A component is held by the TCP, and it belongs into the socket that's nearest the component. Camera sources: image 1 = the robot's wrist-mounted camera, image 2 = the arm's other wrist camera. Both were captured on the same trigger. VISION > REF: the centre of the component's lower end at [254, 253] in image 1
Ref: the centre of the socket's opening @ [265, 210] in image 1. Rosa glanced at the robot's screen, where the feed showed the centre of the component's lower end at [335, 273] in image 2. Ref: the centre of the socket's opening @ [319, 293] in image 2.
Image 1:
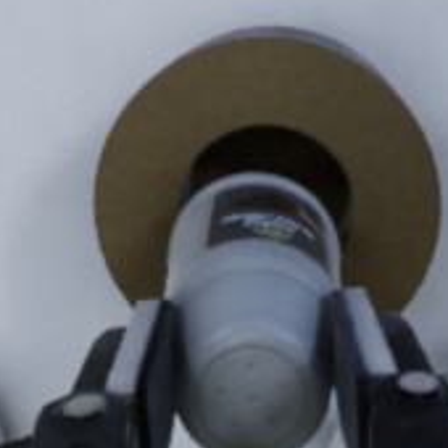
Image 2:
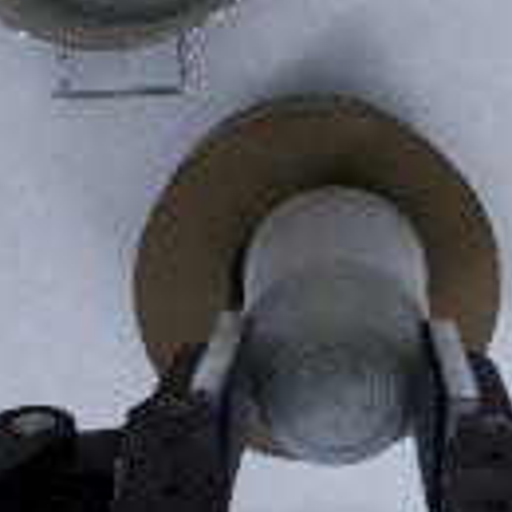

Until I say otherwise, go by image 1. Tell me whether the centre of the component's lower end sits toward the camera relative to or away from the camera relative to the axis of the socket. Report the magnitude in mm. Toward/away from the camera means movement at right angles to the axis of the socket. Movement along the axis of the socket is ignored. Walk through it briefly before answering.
Image 1: leading end at [254, 253], socket at [265, 210]
Image 2: leading end at [335, 273], socket at [319, 293]
Let g be the gap along the axis, d the offset away from image 1's camera, and s the offset to the right in image 1
s ≈ -1.3 mm
In image 1 it looks 11.5 mm out along the axis: 0.31 g + 0.95 d + 0.01 s = 11.5
In image 2 it looks -4.3 mm out along the axis: 0.32 g - 0.88 d - 0.35 s = -4.3
Solving: g = 9.7 mm, d = 8.9 mm
Final answer: Away, 8.9 mm
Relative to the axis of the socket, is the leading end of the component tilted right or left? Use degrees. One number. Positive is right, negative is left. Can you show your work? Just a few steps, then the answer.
Leading end at [254, 253]
50 mm back along its center line: [252, 339]
If it were straight, that would be at [238, 344]
The difference has a component of 12.7 px right
At about 4.96 px/mm, that's 12.7 / 4.96 = 2.6 mm
Its tail end leans asin(2.6 / 50) = 3° that way, so its leading end points left
Final answer: -3
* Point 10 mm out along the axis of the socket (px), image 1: [264, 222]
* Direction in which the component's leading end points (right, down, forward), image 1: [-0.02, -0.14, 0.99]
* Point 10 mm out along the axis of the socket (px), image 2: [321, 306]
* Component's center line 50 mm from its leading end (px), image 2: [336, 354]
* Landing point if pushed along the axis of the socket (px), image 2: [332, 262]
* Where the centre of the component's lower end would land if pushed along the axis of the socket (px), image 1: [256, 240]
